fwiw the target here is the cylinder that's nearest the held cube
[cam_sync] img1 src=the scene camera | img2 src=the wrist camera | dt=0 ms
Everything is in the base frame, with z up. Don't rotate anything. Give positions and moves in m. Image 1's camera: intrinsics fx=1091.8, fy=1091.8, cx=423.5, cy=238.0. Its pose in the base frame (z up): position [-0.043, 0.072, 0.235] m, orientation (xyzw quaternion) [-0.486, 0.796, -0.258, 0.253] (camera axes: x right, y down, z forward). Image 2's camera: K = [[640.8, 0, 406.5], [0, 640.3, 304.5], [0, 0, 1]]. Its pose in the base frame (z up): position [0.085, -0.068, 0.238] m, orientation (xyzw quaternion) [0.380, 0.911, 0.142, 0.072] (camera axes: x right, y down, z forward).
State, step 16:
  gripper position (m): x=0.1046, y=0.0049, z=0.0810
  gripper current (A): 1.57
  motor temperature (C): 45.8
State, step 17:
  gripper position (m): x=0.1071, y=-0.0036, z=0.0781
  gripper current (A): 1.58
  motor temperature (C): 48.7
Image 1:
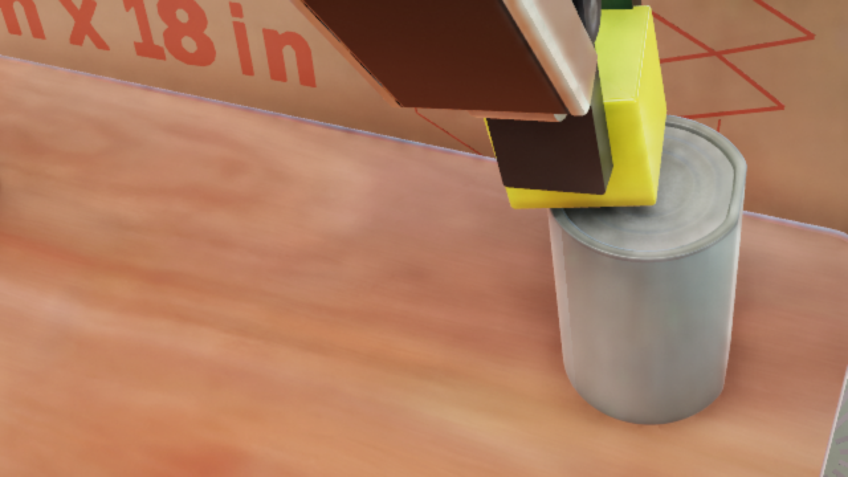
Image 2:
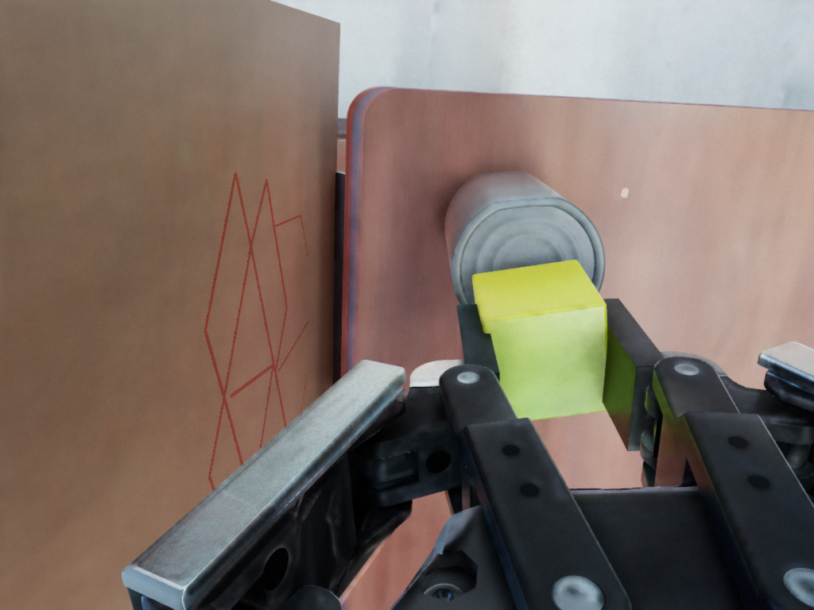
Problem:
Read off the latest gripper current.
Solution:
1.58 A
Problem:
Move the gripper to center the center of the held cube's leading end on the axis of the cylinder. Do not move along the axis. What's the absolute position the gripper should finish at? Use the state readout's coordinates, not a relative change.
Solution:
x=0.0986, y=-0.0122, z=0.0781
